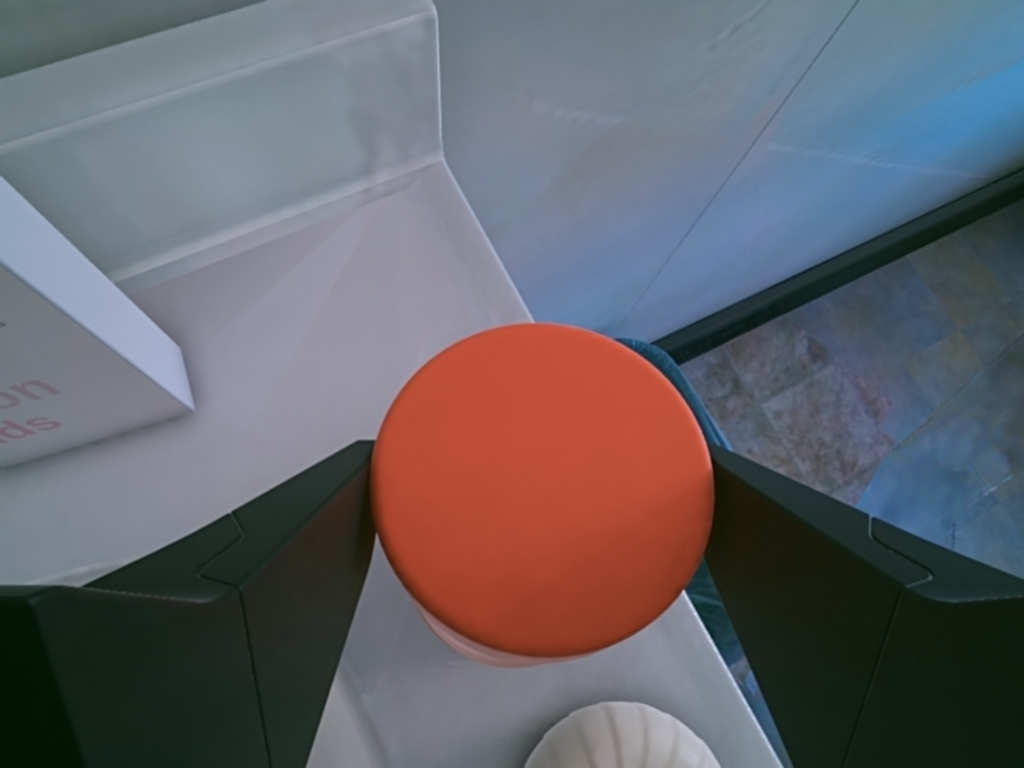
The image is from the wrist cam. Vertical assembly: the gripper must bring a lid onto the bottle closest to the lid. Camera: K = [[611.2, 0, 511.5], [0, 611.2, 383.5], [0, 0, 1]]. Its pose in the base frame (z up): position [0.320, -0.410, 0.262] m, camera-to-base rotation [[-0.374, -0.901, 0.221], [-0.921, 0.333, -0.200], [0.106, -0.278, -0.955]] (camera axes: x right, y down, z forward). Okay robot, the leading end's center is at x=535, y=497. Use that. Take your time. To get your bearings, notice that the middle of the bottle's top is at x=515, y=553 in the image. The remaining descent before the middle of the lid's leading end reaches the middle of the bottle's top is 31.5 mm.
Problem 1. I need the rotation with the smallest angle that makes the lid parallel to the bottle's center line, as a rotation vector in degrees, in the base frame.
[0, -11, 0]

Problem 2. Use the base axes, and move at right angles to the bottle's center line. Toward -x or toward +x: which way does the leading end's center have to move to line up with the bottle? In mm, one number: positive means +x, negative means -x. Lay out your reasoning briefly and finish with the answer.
Move to the right ≈ -0.3 mm, along [-0.38, -0.93, 0.00]
Move toward the bottom of the picture ≈ 9.5 mm, along [-0.93, 0.38, 0.00]
x: -0.3 × -0.38 + 9.5 × -0.93 = -8.7 mm
=> -8.7

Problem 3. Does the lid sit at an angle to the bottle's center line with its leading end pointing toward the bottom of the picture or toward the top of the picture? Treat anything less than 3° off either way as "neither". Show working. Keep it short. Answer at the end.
Leading end at x=535, y=497
10 mm back along its center line: x=539, y=481
If it were straight, that would be at x=544, y=491
The difference has a component of 10.3 px toward the top of the picture
At about 5.93 px/mm, that's 10.3 / 5.93 = 1.7 mm
Its back end leans asin(1.7 / 10) = 10° that way, so its leading end points toward the bottom of the picture
=> Down

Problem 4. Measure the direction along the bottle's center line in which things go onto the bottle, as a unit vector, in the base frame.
[0.00, 0.00, -1.00]

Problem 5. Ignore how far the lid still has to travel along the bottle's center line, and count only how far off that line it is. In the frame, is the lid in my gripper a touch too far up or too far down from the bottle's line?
up

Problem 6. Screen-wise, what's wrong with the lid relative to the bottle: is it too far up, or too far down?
It's too far up on the screen.

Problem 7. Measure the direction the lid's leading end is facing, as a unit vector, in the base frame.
[-0.19, 0.00, -0.98]

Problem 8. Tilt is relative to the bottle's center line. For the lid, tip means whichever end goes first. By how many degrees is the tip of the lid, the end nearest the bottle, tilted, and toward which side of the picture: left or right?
4° to the right

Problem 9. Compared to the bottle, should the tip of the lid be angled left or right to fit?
Left.

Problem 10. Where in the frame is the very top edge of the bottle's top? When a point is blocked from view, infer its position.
x=515, y=448

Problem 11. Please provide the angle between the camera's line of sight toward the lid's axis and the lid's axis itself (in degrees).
16°

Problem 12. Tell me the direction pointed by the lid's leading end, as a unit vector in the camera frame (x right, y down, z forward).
[-0.04, 0.44, 0.90]

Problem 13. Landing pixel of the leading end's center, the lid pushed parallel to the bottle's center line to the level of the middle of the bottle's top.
x=516, y=511
